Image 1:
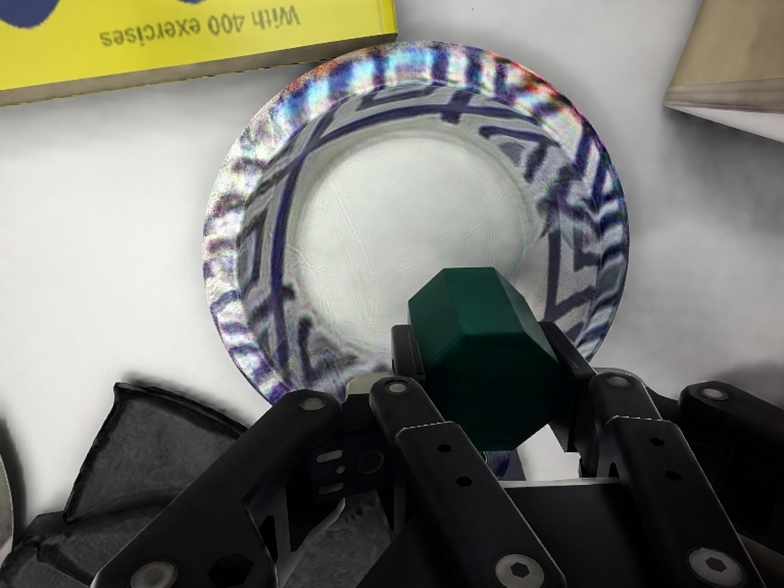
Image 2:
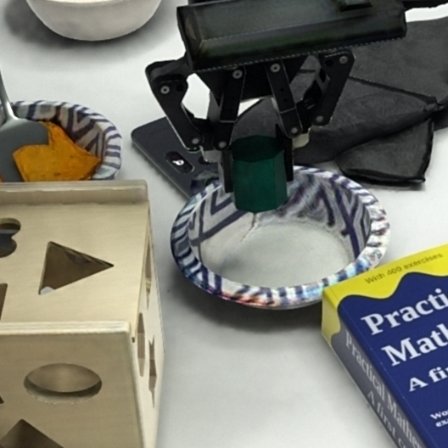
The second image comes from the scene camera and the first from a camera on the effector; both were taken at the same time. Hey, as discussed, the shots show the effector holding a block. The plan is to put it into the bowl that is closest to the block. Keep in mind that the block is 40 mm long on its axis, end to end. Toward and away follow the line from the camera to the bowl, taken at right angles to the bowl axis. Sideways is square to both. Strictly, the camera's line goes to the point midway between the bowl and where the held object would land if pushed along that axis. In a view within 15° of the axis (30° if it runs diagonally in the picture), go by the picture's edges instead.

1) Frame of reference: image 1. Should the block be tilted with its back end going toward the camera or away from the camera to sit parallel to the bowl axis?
toward
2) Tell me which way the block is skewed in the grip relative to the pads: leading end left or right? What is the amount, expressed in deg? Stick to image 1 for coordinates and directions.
left, 1°
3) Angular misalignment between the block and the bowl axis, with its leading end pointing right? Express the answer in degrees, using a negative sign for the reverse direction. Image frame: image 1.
+4
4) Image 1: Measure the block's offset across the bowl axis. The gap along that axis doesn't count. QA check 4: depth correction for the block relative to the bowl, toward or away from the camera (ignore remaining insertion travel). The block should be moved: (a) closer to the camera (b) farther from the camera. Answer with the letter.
a
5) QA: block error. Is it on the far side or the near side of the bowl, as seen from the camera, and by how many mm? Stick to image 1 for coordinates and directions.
Far side, 11.9 mm
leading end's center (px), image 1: (464,319)
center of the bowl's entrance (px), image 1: (421,277)
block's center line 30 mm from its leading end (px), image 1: (483,373)
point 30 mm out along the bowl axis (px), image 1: (432,305)
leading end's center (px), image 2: (259,198)
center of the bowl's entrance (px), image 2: (279,227)
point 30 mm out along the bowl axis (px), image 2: (277,193)
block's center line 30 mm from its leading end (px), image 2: (255,160)
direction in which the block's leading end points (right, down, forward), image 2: [0.06, 0.86, 0.50]
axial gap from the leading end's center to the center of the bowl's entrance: 22.3 mm
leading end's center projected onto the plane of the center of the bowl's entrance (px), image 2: (260,223)
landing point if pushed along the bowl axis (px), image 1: (453,297)
